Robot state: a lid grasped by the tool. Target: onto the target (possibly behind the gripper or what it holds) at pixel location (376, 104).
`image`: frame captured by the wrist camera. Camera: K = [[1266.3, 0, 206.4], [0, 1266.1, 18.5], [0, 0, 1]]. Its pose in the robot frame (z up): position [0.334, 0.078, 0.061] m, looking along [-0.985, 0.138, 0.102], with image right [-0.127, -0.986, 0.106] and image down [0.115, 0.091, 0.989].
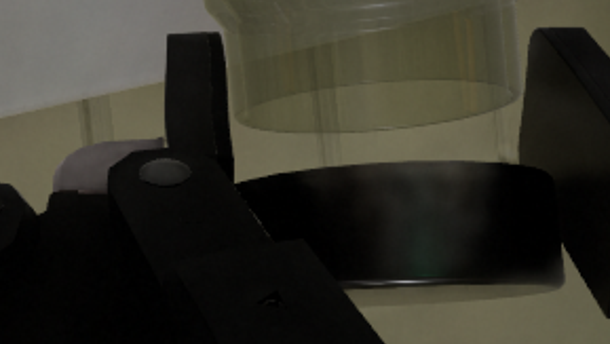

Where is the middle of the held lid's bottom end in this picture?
(380, 187)
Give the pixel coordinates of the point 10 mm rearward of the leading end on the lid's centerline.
(386, 265)
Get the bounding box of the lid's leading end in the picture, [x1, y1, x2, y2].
[213, 159, 552, 209]
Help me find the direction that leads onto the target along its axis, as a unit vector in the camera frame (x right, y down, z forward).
[-0.11, -0.99, -0.10]
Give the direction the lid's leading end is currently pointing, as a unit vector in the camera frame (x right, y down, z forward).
[-0.04, -0.96, 0.27]
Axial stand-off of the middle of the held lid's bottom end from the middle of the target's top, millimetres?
10.1 mm
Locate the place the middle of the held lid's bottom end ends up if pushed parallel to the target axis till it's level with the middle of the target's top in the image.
(373, 111)
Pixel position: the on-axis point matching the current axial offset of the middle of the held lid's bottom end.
(383, 179)
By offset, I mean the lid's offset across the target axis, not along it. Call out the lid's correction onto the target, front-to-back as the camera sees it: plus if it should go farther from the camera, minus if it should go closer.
+4.4 mm
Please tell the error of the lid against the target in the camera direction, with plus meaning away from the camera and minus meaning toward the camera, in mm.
-4.4 mm
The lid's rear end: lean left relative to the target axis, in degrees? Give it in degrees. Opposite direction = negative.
1.0
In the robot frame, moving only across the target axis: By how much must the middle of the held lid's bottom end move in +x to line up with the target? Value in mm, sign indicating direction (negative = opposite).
-4.4
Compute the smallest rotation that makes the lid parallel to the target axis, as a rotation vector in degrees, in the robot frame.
[1, -22, 0]
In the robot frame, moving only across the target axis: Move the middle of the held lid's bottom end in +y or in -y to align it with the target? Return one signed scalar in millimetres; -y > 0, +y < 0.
0.4
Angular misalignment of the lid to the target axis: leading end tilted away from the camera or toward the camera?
Away
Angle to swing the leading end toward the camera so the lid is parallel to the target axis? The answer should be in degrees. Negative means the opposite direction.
21.9
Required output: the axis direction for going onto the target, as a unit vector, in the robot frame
[0.00, 0.00, -1.00]
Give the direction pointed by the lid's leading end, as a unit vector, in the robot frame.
[-0.37, -0.01, -0.93]
